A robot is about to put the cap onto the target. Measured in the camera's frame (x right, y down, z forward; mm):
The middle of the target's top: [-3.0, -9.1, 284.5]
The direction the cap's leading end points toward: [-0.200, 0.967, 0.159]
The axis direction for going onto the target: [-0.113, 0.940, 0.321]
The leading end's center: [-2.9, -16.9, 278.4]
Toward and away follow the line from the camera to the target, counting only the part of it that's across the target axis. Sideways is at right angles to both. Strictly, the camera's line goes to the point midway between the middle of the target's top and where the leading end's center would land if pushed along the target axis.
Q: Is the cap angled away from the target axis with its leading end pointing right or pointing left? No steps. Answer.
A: left

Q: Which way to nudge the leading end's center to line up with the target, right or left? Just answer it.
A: right

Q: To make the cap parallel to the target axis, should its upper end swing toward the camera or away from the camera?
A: toward

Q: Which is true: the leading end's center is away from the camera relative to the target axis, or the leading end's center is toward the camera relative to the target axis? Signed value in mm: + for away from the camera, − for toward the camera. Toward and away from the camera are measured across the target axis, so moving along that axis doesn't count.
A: -3.3
